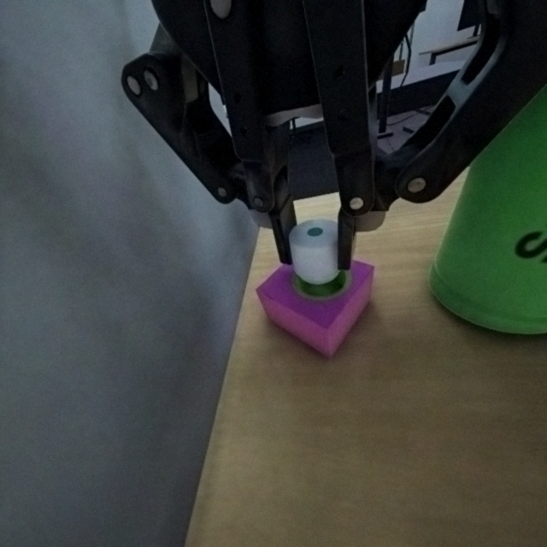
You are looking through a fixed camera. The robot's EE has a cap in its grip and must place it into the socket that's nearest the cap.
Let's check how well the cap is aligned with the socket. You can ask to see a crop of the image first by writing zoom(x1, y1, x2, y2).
zoom(260, 200, 380, 320)
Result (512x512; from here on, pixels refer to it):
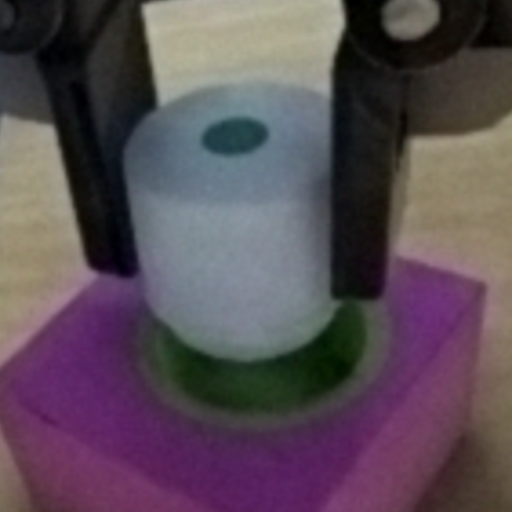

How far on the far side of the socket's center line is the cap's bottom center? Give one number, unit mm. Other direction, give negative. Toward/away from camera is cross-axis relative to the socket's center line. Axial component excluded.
2.1

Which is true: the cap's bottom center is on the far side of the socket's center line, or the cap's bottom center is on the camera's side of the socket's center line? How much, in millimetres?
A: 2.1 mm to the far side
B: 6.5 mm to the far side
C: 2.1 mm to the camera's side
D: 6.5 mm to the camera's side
A

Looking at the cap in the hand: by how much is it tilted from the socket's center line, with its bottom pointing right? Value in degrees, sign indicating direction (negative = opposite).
-1.5

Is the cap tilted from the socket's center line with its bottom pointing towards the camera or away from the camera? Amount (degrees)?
0.0°

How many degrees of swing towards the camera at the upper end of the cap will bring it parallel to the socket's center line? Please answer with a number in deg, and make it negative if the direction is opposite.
0.0
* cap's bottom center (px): (248, 299)
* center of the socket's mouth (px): (258, 331)
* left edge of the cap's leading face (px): (163, 307)
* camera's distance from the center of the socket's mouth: 13.7 cm
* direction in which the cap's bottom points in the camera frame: [0.21, 0.72, 0.66]
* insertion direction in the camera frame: [0.23, 0.72, 0.66]
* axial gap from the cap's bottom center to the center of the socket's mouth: 4.9 mm
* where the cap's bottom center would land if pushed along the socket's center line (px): (250, 321)
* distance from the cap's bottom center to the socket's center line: 2.3 mm
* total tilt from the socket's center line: 1.5°
